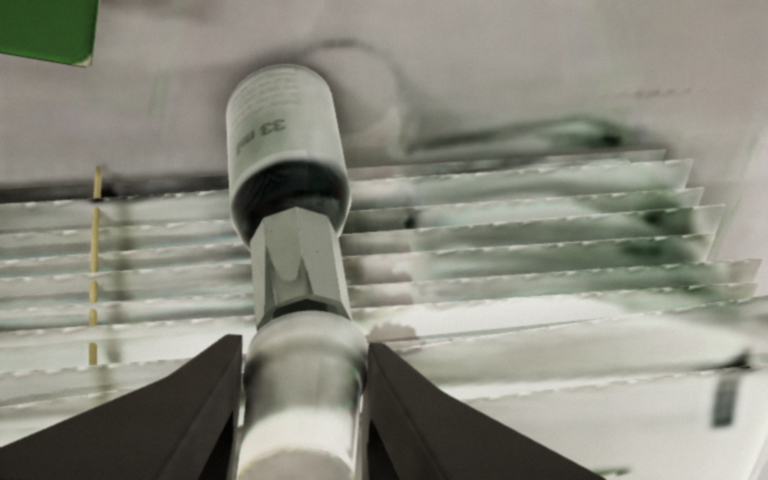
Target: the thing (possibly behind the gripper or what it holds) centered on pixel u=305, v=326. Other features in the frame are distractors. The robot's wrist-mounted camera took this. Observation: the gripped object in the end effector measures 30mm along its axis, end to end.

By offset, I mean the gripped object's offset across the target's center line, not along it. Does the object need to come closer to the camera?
Yes.

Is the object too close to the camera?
No.

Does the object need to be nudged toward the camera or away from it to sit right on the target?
Toward it

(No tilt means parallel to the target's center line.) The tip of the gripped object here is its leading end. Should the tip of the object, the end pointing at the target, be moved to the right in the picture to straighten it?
No

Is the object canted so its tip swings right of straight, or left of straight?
Right

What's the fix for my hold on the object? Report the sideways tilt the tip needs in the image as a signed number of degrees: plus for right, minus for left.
-9°

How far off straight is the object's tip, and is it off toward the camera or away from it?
6°, away from the camera

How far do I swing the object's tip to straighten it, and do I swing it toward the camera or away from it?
6°, toward the camera
